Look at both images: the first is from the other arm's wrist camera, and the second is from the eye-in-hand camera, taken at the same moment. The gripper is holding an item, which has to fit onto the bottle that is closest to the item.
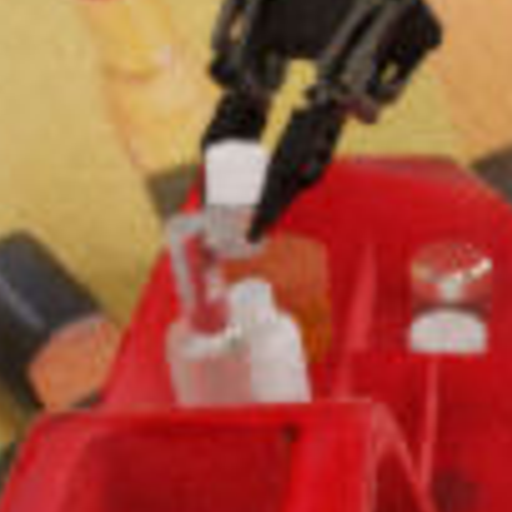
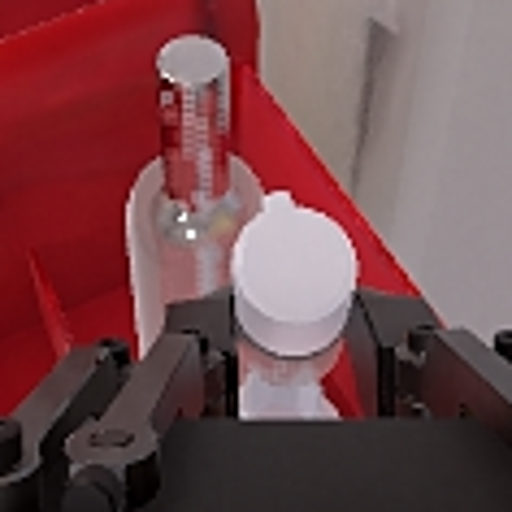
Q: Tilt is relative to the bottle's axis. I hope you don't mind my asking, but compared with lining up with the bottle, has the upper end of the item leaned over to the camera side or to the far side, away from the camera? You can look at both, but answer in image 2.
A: Camera side

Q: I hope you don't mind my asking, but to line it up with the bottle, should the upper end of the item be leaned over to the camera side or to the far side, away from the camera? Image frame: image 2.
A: Far side

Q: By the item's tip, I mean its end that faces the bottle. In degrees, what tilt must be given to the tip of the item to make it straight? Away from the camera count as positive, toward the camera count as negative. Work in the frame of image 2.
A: -15.4°

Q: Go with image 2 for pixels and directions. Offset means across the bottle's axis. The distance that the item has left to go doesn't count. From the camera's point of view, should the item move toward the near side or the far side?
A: Toward the near side.

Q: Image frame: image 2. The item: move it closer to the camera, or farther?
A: Closer
